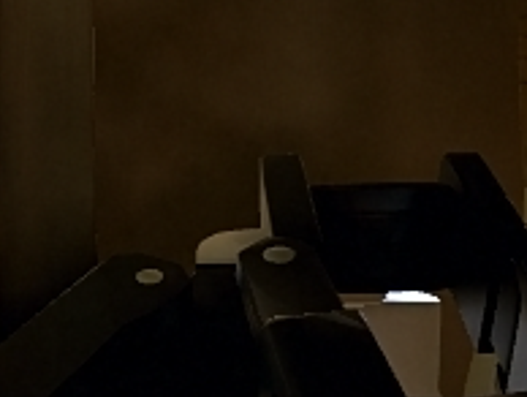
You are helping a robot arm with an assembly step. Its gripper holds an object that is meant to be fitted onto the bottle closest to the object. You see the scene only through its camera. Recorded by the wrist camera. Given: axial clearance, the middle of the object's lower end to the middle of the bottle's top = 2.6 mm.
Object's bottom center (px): (375, 288)
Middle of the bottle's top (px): (373, 302)
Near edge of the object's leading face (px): (375, 294)
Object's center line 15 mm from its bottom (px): (374, 207)
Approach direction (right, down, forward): [0.01, 1.00, 0.00]
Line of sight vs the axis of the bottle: 77°
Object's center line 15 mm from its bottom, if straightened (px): (376, 208)
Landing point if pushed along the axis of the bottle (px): (375, 302)
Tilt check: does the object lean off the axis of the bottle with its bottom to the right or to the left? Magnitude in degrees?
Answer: Right, 1°
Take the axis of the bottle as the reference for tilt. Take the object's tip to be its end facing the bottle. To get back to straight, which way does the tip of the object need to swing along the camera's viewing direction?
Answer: Away from the camera
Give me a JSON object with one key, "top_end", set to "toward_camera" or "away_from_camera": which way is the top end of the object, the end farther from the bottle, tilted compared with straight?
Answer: {"top_end": "away_from_camera"}
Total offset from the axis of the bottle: 0.3 mm
